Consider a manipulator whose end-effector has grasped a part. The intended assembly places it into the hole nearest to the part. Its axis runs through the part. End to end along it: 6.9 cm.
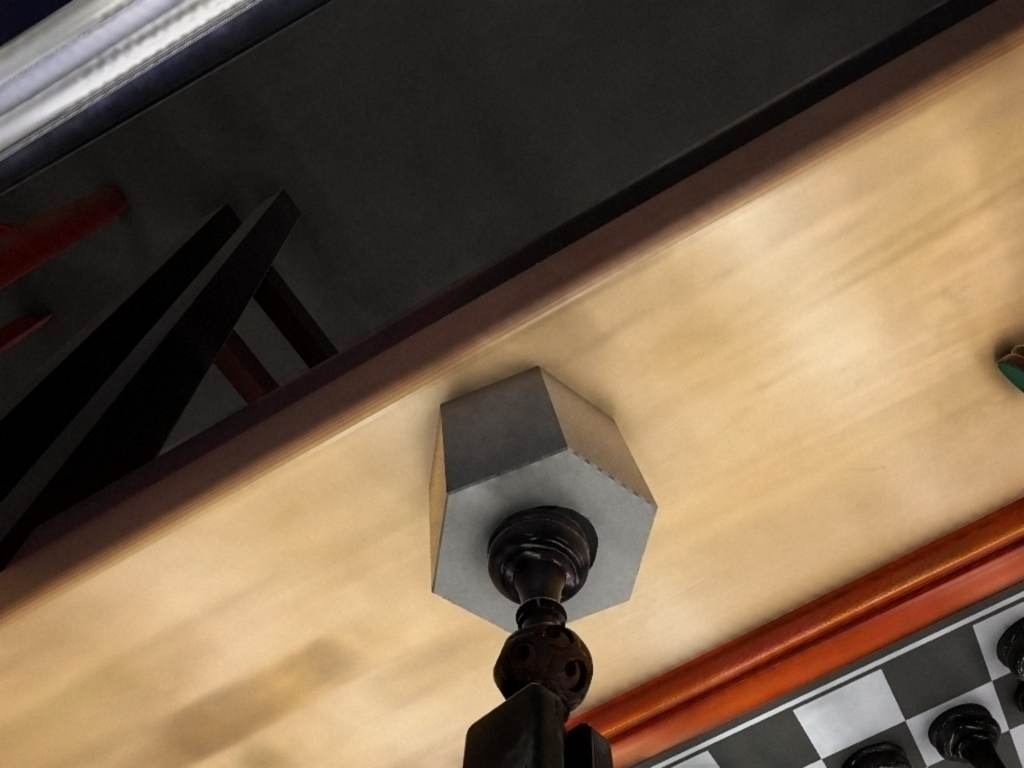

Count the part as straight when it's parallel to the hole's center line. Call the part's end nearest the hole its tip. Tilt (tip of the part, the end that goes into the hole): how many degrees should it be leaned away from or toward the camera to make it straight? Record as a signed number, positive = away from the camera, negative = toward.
-2.2°
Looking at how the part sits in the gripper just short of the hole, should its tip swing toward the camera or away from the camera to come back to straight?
Its tip should swing 2.2° toward the camera.
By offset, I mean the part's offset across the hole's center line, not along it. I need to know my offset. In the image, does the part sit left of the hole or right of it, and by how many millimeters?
Left of it, 1 mm
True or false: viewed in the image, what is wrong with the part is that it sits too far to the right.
False
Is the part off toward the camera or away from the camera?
toward the camera
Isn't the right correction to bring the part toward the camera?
No
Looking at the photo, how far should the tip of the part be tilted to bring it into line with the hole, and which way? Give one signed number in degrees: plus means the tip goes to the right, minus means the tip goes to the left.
-7.2°
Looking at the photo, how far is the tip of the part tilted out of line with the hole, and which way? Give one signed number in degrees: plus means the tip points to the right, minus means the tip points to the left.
7.2°
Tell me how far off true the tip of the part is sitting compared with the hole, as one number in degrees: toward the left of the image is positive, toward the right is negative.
-7.2°
